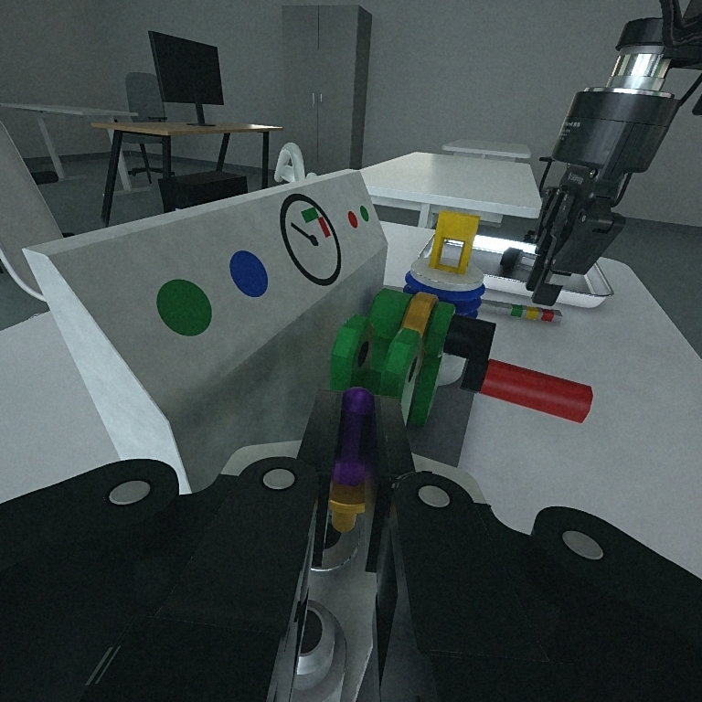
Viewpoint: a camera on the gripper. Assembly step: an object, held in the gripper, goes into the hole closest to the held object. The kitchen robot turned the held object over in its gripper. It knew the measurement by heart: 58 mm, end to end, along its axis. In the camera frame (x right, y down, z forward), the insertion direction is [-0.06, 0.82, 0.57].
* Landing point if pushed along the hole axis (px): [342, 532]

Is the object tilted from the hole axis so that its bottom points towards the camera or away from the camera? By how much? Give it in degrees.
Towards, 4 degrees

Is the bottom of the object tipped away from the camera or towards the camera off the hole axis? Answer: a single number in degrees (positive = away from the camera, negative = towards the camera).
-4
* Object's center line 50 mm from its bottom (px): [356, 415]

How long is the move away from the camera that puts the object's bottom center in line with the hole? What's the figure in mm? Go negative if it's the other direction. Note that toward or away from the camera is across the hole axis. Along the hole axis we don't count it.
0
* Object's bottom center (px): [342, 526]
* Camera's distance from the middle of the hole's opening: 14.0 cm

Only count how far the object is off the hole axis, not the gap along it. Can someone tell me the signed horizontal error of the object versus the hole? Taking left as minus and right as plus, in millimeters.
+7 mm

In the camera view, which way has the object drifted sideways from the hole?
To the right
